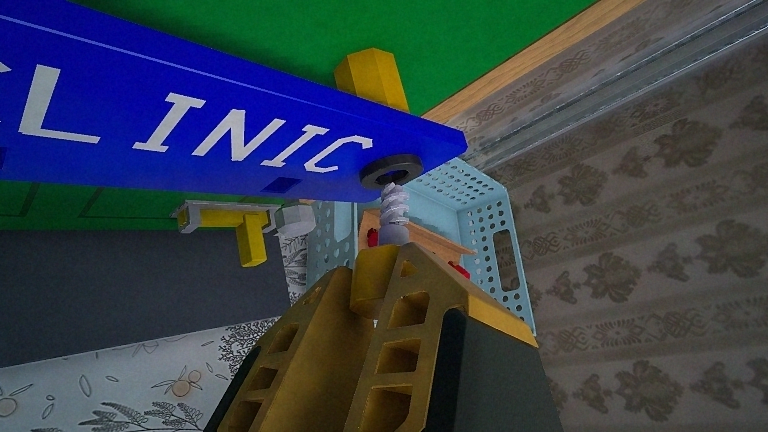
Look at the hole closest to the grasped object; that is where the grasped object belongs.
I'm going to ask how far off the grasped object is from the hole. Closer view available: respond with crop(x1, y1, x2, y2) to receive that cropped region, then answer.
crop(310, 120, 480, 290)
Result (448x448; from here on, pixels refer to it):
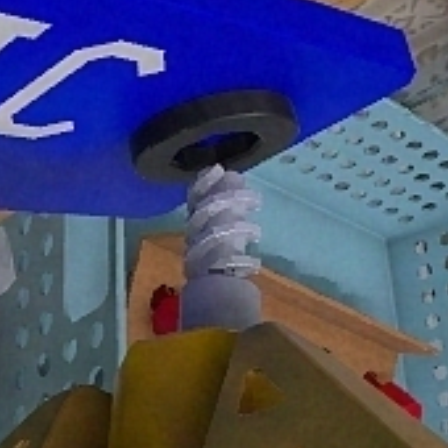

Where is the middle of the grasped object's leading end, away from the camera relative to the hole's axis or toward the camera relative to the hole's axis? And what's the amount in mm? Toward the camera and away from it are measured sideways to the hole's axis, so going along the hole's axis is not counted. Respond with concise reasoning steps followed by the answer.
Leading end at (224, 180), hole at (217, 151)
Gap along the axis ≈ 5.4 mm
Pushed straight in, it lands at (215, 144)
Its miss has a component of 7.2 px toward the camera
Scale that way ≈ 2.39 px/mm
Offset = 7.2 / 2.39 = 3.0 mm
So: 3.0 mm toward

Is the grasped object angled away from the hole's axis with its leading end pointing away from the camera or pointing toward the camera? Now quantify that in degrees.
17° away

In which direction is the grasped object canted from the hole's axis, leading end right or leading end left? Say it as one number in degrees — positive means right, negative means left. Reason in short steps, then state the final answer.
Leading end at (224, 180)
30 mm back along its center line: (217, 384)
If it were straight, that would be at (280, 394)
The difference has a component of 56.6 px left
At about 7.91 px/mm, that's 56.6 / 7.91 = 7.2 mm
Its tail end leans asin(7.2 / 30) = 14° that way, so its leading end points right
So: 14

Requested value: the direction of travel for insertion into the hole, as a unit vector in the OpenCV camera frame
[-0.23, -0.94, 0.25]

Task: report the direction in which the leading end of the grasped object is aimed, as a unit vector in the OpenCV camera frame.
[0.04, -0.87, 0.50]

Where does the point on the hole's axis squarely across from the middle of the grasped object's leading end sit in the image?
(226, 187)
